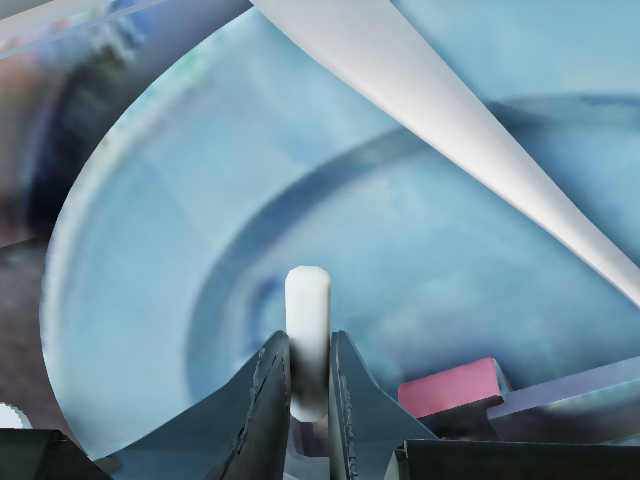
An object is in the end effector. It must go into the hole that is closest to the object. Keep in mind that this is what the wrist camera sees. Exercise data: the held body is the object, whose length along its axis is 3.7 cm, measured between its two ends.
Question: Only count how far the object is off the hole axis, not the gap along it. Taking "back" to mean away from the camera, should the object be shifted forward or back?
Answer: forward
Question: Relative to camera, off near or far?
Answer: Far
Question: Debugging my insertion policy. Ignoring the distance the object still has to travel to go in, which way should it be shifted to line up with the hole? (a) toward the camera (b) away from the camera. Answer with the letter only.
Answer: a
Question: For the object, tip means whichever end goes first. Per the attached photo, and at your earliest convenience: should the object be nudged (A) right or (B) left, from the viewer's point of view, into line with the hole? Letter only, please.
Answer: A
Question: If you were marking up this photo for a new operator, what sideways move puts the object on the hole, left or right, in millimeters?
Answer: Right, 2.1 mm
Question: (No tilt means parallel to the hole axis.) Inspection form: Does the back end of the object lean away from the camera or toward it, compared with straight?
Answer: The back end leans 5° away from the camera.
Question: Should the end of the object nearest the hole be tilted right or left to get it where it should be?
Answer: right
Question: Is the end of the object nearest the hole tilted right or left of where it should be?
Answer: left
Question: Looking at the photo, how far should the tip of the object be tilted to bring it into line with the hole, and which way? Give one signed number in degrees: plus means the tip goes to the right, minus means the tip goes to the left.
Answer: 5°
